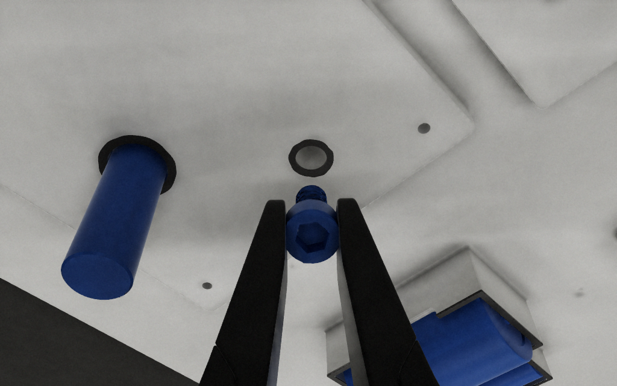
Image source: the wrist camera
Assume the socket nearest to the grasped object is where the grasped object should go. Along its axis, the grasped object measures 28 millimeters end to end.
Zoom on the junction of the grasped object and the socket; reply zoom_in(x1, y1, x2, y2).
zoom_in(230, 120, 450, 340)
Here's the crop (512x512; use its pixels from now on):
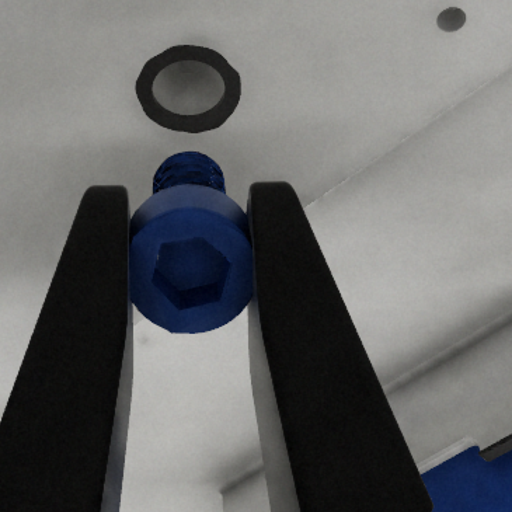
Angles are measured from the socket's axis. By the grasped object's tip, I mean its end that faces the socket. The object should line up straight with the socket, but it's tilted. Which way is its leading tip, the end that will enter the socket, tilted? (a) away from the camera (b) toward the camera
a
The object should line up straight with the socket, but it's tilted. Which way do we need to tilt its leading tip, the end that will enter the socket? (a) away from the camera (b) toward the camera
b
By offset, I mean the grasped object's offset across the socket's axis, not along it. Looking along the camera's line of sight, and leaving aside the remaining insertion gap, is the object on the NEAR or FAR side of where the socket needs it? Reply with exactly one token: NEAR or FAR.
FAR
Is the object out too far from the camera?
Yes
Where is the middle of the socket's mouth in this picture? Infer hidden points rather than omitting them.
[188, 90]
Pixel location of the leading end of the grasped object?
[188, 184]
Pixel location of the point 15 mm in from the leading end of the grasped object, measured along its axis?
[189, 227]
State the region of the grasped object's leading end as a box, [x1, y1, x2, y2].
[153, 149, 224, 217]
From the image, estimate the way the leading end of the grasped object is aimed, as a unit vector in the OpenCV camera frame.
[0.00, -0.28, 0.96]
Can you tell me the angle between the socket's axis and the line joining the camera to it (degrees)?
35
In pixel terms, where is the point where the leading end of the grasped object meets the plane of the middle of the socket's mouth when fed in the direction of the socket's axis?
[187, 107]
